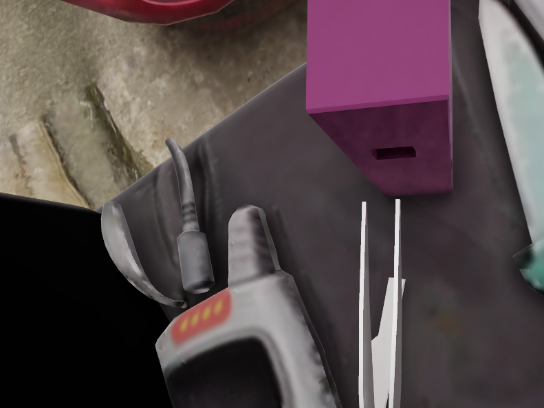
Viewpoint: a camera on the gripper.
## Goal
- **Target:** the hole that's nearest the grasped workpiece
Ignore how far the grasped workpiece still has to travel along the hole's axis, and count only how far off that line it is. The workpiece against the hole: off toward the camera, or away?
away
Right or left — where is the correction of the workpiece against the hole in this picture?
Right
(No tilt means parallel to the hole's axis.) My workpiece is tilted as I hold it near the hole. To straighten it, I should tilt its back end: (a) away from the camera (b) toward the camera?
a
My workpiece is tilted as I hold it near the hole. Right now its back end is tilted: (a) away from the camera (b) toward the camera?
b
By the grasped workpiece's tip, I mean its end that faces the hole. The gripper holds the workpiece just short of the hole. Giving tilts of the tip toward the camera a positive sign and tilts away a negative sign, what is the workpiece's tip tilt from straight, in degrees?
-6°
